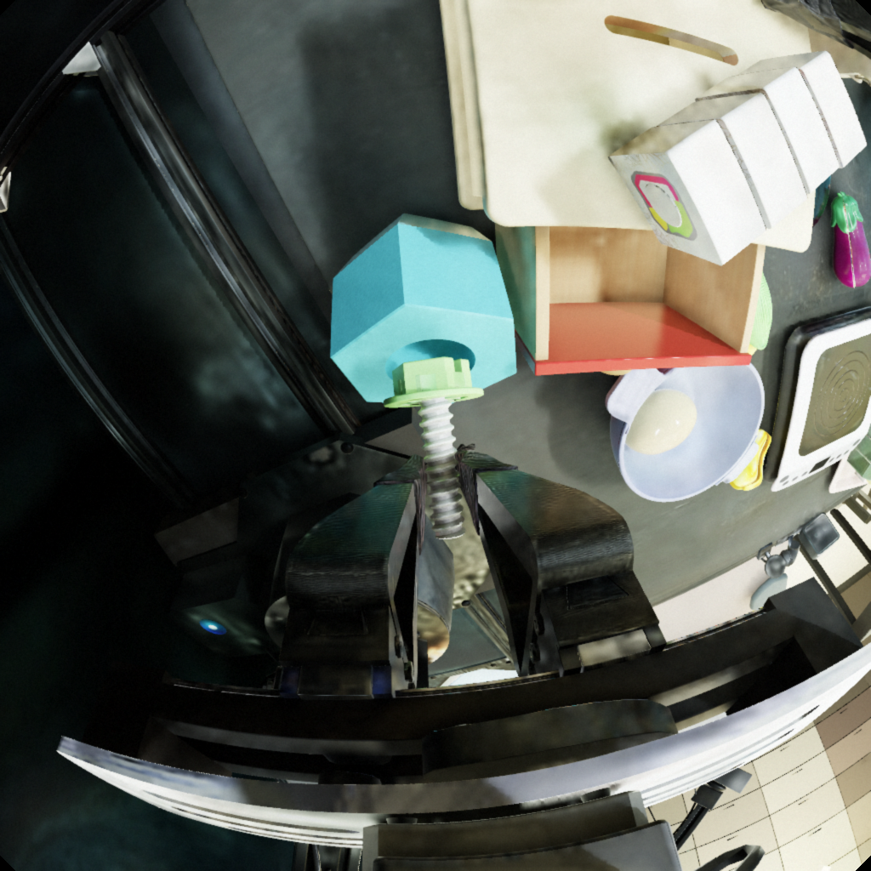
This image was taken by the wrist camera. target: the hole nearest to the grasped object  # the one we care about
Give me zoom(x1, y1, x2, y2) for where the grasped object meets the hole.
zoom(240, 190, 700, 650)
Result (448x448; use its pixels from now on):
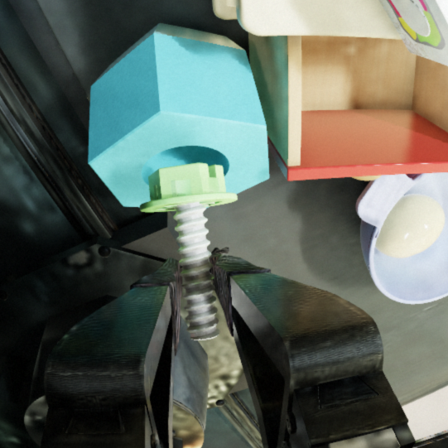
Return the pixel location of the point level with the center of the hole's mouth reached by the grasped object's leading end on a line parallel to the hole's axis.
[180, 138]
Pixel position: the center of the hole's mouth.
[185, 171]
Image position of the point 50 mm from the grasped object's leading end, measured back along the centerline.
[201, 310]
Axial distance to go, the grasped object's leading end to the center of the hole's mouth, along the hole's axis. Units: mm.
14 mm
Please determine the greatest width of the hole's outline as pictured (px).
89 px
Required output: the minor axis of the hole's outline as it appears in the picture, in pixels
46 px
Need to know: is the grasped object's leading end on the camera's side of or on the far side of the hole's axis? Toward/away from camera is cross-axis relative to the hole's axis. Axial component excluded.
Camera's side
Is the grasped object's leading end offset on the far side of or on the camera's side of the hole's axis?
Camera's side
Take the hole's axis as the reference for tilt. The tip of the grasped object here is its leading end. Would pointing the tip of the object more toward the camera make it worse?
Yes
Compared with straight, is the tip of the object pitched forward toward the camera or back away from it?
The tip is pitched forward toward the camera.
